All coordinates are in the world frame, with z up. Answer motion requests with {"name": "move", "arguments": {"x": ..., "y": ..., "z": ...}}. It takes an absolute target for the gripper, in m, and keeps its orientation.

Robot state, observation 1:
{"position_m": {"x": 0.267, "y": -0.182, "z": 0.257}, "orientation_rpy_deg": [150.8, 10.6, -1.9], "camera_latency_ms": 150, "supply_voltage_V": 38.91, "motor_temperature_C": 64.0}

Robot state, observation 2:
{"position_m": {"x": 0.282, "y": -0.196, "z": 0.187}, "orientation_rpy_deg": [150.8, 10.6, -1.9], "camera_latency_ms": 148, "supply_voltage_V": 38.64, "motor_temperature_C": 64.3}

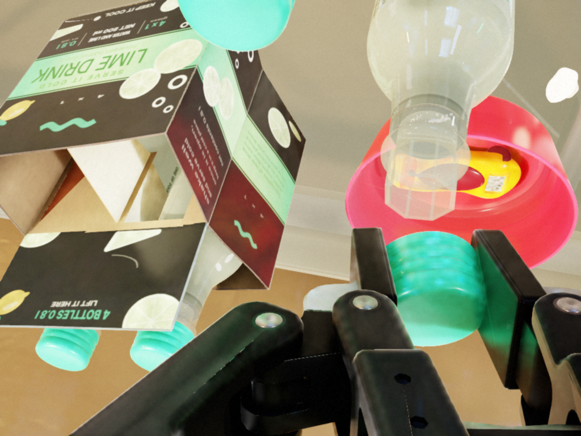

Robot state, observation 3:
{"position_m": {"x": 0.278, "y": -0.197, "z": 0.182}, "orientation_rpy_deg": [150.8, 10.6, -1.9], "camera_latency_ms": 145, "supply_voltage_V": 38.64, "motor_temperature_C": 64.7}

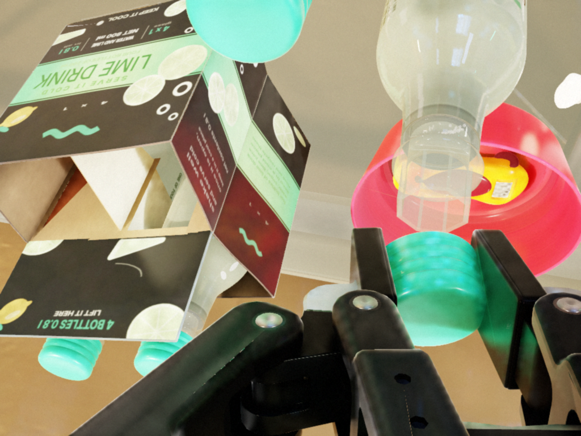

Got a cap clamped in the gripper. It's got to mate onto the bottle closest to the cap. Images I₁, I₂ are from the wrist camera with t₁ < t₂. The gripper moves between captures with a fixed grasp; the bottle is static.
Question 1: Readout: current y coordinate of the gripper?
-0.197

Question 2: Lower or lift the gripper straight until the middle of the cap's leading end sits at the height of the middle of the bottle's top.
{"name": "move", "arguments": {"x": 0.278, "y": -0.197, "z": 0.163}}
